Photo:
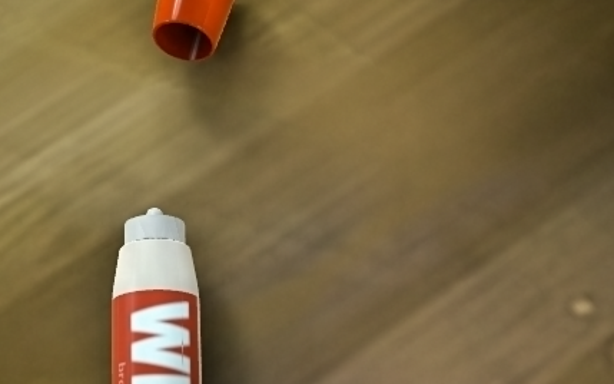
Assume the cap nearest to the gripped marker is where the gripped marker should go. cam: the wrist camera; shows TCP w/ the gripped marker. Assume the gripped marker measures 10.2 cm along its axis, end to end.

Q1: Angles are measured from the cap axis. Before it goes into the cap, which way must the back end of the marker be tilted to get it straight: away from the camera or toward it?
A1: The back end must be tilted 4° toward the camera.
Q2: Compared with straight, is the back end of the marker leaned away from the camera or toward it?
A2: Away from the camera
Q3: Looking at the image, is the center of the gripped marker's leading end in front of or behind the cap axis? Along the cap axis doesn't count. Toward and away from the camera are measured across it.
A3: Behind
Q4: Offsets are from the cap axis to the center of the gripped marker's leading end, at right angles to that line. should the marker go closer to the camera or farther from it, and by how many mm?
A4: closer to the camera, 3 mm
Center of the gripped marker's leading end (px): [154, 208]
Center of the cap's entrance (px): [183, 41]
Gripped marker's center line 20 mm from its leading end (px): [155, 299]
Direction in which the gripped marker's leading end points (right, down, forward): [-0.02, -0.96, 0.28]
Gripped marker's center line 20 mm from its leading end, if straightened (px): [131, 294]
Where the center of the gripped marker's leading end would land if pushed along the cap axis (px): [196, 52]
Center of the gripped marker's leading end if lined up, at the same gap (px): [139, 198]
